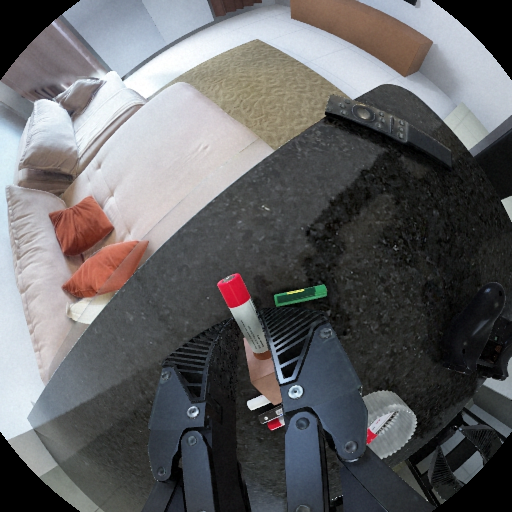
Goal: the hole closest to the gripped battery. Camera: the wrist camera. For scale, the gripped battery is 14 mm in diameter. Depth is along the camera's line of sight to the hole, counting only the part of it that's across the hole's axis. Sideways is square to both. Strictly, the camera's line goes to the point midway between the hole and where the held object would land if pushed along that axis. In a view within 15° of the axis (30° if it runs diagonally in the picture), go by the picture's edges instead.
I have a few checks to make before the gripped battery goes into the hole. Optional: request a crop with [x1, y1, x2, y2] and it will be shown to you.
[180, 260, 290, 370]
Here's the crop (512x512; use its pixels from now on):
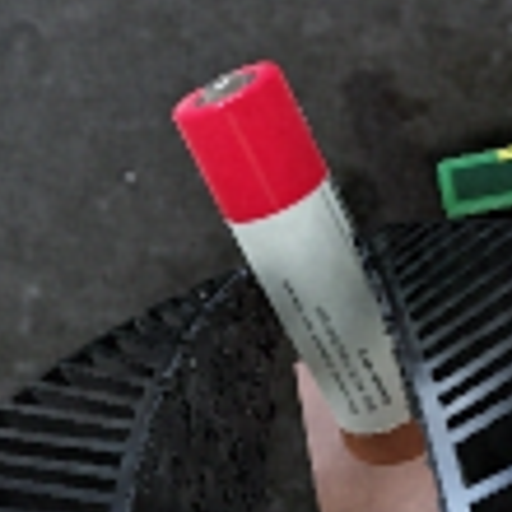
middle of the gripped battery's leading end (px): (385, 401)
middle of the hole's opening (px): (405, 408)
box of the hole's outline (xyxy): [341, 354, 471, 465]
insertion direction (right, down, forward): [0.45, 0.83, 0.34]
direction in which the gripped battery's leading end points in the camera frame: [0.40, 0.90, 0.18]
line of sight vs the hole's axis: 48°
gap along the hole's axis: 2 mm
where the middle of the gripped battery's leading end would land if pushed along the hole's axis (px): (390, 408)
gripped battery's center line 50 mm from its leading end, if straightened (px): (190, 121)
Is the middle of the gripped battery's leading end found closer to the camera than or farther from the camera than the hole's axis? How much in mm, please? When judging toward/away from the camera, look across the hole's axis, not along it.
farther, 2 mm
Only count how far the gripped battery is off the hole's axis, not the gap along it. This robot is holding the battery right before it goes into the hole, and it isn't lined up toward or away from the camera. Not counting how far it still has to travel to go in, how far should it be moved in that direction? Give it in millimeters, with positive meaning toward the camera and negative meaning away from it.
+2 mm
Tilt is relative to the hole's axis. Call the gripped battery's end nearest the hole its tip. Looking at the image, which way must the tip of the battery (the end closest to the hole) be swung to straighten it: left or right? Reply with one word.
right
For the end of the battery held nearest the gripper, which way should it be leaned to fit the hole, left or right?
left
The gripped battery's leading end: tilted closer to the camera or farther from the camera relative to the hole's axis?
closer
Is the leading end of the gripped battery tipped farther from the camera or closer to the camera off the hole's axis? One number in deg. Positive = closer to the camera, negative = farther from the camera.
8
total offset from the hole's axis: 2 mm
